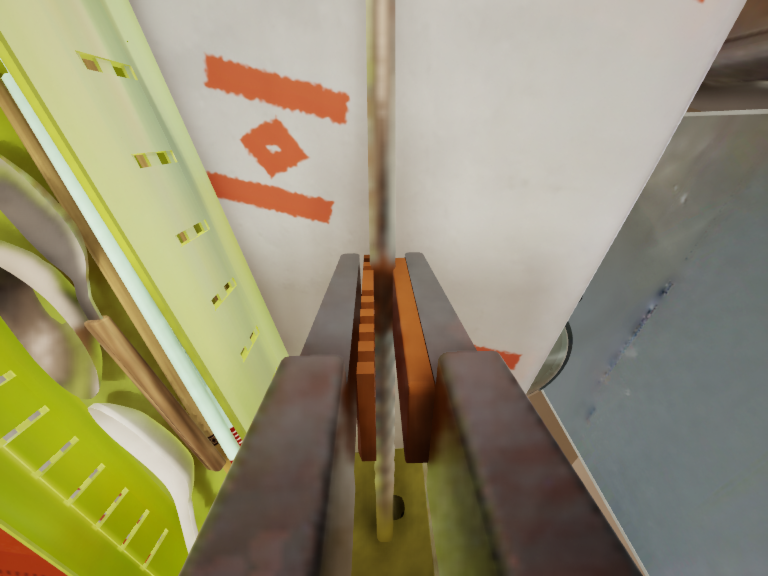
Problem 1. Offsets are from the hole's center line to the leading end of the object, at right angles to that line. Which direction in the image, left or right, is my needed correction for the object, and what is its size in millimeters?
Right, 2.8 mm

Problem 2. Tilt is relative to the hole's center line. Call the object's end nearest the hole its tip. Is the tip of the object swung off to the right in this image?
No.

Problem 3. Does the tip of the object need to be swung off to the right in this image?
Yes.

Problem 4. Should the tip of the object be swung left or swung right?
It should be swung right.

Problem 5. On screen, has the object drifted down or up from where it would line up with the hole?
Down

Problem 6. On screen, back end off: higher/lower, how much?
Higher, 23°

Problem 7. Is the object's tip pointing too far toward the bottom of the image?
Yes

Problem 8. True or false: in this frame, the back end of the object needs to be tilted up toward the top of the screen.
False
